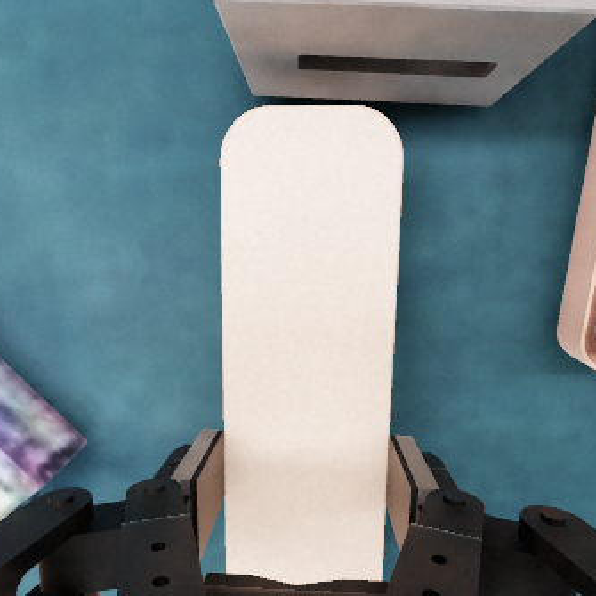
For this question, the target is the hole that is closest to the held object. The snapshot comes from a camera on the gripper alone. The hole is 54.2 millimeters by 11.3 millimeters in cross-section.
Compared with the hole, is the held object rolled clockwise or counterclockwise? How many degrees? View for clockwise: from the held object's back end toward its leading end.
0°
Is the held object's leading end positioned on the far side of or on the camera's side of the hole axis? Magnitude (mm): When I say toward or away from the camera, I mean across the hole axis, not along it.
Camera's side, 7.6 mm
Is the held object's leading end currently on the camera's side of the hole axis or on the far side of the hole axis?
Camera's side
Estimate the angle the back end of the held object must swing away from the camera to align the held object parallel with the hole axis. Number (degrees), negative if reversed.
1
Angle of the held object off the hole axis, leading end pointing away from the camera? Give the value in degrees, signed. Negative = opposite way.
1
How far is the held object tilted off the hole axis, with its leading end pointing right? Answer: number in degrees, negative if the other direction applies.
-3
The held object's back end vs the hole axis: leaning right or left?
Right
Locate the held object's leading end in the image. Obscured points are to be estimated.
(311, 107)
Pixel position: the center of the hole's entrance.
(393, 66)
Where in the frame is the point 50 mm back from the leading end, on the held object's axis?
(308, 291)
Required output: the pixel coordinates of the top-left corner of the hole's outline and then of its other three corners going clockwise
(296, 54), (499, 62), (485, 77), (298, 69)
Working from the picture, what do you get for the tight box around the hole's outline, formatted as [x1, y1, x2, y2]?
[296, 54, 499, 77]
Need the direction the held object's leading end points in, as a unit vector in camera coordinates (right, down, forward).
[0.01, -0.98, -0.19]
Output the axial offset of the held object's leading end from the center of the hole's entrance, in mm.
13.4 mm
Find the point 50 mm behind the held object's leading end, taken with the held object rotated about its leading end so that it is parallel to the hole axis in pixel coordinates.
(299, 290)
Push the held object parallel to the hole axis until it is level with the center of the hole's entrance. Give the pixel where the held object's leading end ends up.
(315, 53)
